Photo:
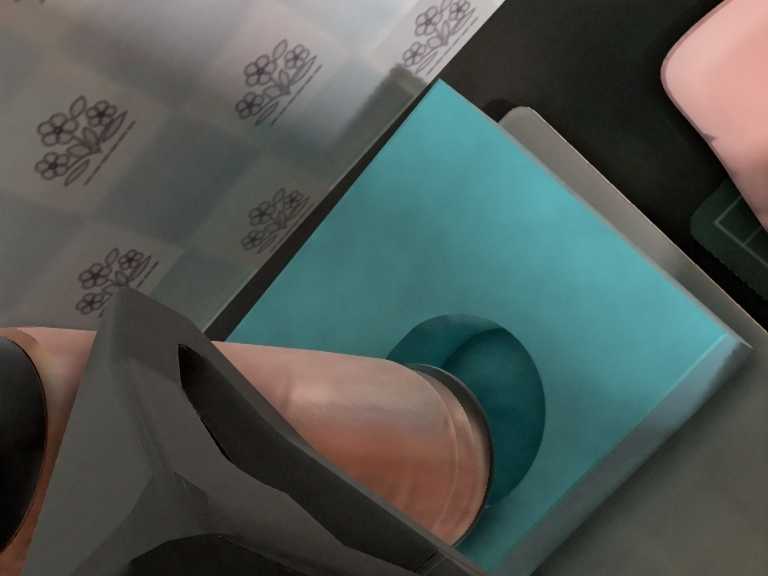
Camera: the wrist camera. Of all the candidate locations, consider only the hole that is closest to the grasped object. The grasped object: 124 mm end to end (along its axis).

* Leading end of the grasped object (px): (410, 461)
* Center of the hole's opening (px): (450, 412)
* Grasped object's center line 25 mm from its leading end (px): (350, 459)
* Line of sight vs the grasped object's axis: 31°
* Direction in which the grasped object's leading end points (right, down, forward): [0.54, 0.17, 0.82]
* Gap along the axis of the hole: 5.4 mm
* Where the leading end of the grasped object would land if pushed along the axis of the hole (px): (420, 461)
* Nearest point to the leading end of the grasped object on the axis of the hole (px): (440, 412)
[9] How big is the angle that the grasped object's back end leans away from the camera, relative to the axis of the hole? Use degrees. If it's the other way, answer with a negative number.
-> 3
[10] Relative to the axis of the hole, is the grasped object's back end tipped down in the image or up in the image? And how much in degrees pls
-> 2° up
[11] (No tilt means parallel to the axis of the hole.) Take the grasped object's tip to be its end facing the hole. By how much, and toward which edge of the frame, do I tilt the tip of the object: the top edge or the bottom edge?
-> 2° toward the top edge
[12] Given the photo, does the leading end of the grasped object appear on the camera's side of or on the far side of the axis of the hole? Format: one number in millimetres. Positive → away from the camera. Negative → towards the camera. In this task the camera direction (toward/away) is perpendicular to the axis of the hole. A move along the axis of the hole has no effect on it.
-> 8.3
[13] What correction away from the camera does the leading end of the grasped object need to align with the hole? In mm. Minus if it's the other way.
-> -8.3
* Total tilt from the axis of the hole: 4°
